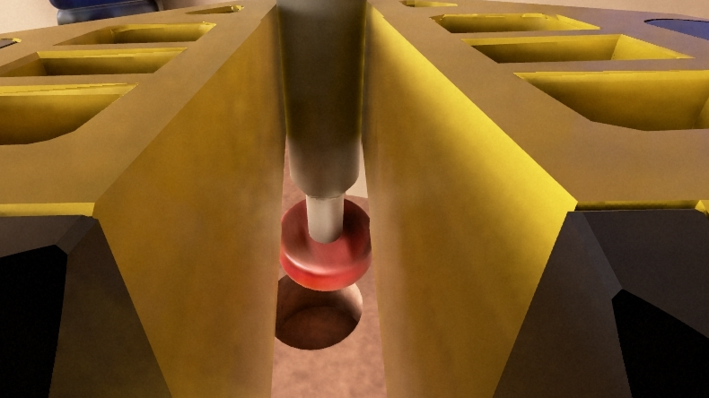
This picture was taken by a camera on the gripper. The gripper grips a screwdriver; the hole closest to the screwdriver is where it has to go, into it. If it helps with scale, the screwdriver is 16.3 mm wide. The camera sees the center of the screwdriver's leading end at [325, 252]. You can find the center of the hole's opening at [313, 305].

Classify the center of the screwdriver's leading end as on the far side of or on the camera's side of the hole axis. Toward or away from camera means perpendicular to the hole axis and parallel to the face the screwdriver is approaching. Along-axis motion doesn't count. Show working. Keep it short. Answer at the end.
Leading end at [325, 252], hole at [313, 305]
Gap along the axis ≈ 19.7 mm
Pushed straight in, it lands at [334, 317]
Its miss has a component of 14.8 px towards the camera
Scale that way ≈ 4.27 px/mm
Offset = 14.8 / 4.27 = 3.5 mm
Answer: Camera's side

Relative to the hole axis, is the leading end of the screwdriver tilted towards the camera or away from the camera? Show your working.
If it were straight, the screwdriver would be seen about 40° from end-on
It's seen about 36° from end-on
Its tail end leans 40 - 36 = 4° towards the camera, so its leading end points away from the camera
Answer: Away

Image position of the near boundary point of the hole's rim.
[319, 349]

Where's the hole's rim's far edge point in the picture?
[307, 266]

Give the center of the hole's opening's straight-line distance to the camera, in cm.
12.2 cm

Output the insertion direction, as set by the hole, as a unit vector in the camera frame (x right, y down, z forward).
[0.12, 0.73, 0.67]

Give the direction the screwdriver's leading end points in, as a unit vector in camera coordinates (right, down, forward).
[0.05, 0.69, 0.72]

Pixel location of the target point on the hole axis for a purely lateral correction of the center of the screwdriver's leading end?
[301, 241]

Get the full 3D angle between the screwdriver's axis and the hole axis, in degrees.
6°
